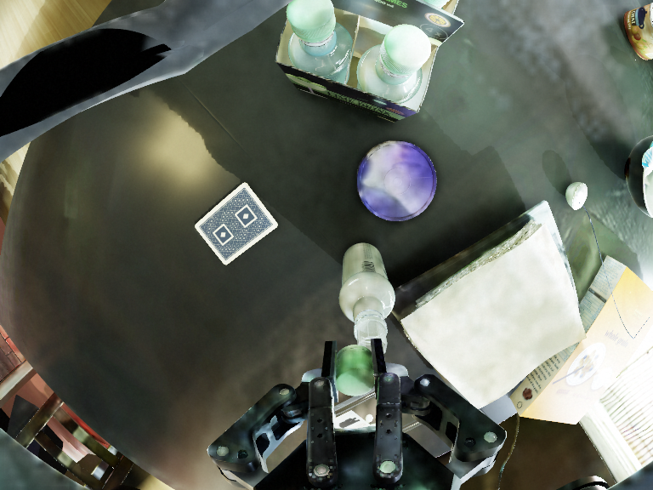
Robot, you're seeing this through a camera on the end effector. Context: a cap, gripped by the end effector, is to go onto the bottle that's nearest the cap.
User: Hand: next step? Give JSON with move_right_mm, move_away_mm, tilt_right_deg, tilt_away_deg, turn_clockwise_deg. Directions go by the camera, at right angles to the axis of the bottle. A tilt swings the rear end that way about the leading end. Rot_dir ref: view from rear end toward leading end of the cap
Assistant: {"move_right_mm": 12.2, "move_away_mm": -2.9, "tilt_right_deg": 0, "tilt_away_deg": 0, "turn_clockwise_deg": 0}
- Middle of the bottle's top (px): (372, 347)
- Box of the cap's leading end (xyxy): [335, 344, 373, 372]
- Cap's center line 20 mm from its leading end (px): (355, 380)
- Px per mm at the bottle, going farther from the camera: 1.1
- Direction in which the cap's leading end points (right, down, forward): [0.06, -0.33, 0.94]
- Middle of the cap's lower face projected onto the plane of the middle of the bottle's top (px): (354, 352)
